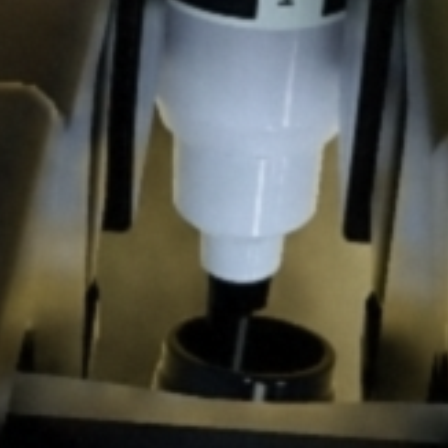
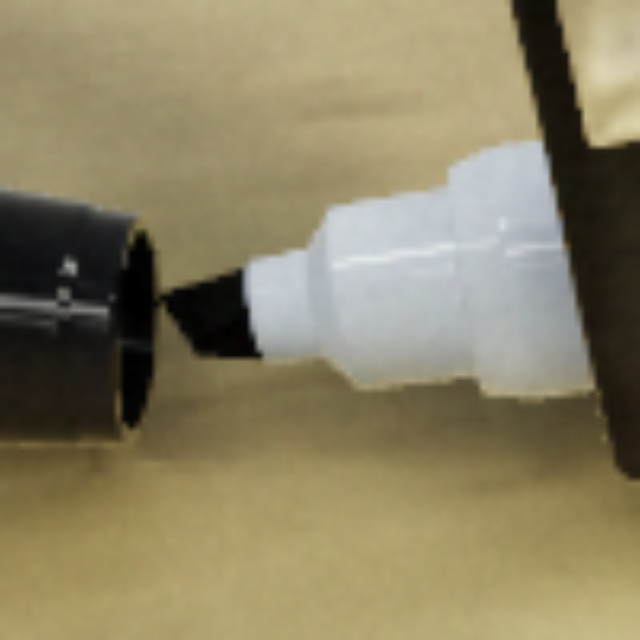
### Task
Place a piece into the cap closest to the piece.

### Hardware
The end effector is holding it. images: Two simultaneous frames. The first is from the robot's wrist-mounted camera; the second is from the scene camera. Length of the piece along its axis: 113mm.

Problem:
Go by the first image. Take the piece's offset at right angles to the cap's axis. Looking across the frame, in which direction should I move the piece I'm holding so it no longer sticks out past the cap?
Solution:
To the right.

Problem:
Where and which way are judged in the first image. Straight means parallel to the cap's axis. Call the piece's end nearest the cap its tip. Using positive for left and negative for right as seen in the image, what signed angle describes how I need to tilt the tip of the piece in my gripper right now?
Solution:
3°

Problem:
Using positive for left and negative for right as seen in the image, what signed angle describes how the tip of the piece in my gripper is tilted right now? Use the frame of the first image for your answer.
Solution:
-3°

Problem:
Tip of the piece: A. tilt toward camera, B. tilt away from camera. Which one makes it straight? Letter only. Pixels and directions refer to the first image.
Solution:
A

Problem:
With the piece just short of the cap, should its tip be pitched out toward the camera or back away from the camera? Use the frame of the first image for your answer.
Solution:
Out toward the camera
